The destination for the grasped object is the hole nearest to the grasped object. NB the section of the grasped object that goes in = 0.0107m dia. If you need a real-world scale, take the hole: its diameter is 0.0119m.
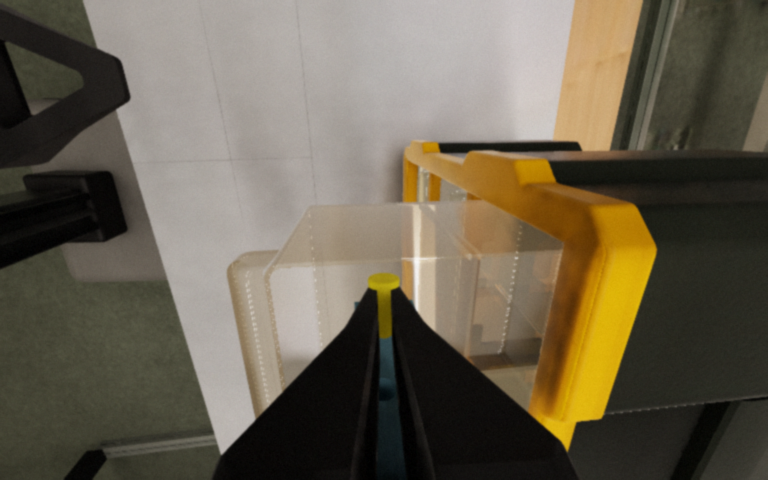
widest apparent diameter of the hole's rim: 29 px
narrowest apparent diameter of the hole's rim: 23 px
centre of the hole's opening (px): (382, 389)
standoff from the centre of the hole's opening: 26 mm
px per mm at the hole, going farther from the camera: 2.0
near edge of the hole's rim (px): (382, 401)
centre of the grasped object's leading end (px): (383, 336)

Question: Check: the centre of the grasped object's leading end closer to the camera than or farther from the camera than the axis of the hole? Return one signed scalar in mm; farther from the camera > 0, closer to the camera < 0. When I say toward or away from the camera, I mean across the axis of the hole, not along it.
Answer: 0

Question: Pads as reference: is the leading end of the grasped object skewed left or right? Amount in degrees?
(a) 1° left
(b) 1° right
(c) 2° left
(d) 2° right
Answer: c
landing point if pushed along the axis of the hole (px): (382, 388)

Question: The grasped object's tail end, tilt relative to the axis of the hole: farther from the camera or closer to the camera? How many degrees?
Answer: 6° farther

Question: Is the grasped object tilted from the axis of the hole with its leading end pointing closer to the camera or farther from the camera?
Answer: closer
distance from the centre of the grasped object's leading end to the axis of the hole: 0 mm
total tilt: 6°
